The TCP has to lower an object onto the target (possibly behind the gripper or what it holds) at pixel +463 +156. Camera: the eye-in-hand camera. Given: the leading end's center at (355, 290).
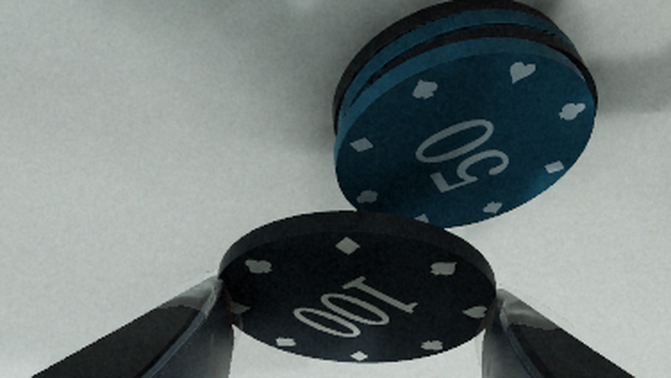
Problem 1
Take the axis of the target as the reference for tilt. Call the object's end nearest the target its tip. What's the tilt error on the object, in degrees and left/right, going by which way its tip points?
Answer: 9.9° right
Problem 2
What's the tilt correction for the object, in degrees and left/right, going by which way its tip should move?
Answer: 9.9° left
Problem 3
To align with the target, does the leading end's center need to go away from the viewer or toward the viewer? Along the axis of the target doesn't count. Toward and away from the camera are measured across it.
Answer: toward
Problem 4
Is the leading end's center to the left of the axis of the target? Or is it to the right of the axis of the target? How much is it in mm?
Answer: left, 20 mm
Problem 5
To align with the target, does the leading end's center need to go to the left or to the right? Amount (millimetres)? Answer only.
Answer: right, 20 mm
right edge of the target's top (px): (595, 124)
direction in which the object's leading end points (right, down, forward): [0.06, -0.83, 0.56]
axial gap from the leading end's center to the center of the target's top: 17 mm
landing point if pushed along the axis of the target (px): (340, 195)
